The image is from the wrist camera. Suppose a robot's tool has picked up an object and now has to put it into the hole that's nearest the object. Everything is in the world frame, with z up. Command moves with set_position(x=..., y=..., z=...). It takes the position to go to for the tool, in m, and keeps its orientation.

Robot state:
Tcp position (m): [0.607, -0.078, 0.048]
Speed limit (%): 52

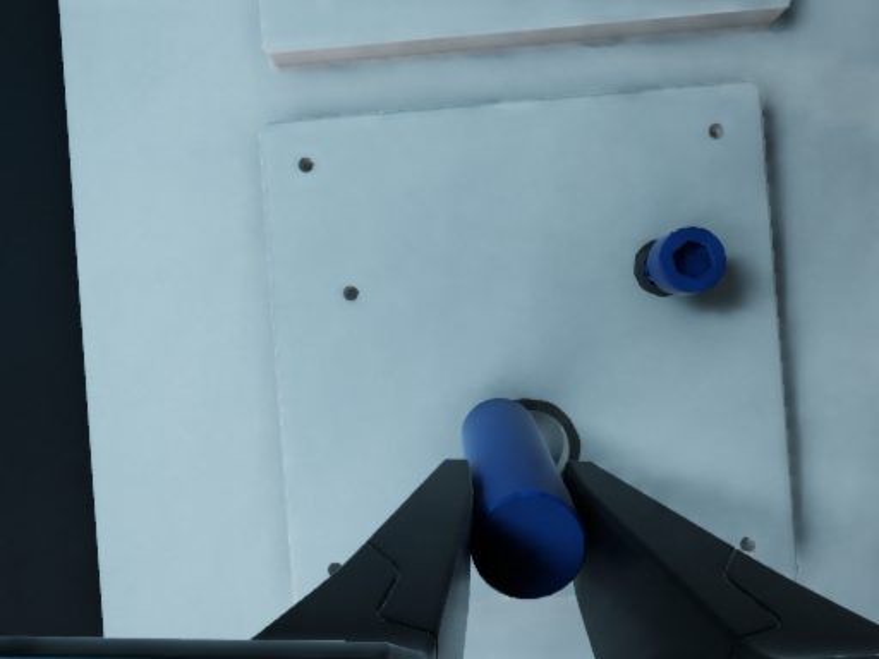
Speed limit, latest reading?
52%
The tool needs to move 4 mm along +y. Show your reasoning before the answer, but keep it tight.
Now at [0.607, -0.078, 0.048]
Move by [0.000, 0.004, 0.000]
x: 0.607 + 0.000 = 0.607
y: -0.078 + 0.004 = -0.074
z: 0.048 + 0.000 = 0.048
Answer: set_position(x=0.607, y=-0.074, z=0.048)
